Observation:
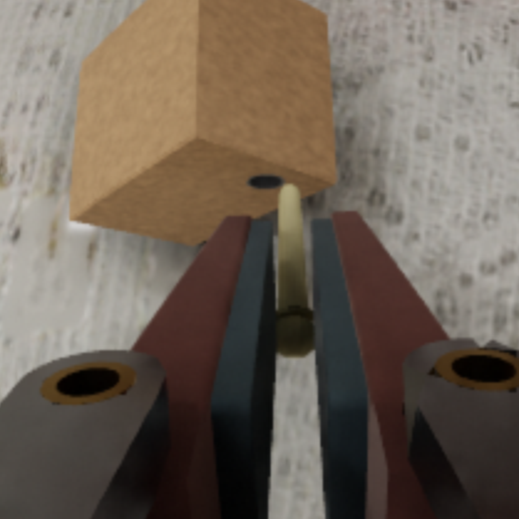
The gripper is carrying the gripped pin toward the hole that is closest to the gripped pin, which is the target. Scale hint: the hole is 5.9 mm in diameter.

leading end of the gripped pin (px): [289, 187]
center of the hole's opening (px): [265, 182]
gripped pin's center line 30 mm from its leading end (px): [294, 356]
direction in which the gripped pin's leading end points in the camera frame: [-0.02, -0.97, 0.23]
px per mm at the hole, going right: 5.6
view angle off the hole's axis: 66°
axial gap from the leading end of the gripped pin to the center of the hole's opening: 4 mm
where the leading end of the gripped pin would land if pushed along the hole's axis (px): [288, 167]
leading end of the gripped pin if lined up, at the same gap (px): [266, 201]
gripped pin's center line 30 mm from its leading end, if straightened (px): [294, 362]
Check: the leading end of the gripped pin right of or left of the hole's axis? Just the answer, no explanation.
right
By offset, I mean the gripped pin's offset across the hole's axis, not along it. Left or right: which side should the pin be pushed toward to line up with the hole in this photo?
left
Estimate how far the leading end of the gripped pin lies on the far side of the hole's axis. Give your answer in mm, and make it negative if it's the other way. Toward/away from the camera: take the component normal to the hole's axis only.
-6
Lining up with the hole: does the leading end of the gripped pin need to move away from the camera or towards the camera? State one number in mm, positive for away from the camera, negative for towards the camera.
6
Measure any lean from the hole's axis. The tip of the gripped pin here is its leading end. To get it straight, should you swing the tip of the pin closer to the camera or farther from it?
closer
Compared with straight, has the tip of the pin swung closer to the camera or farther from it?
farther
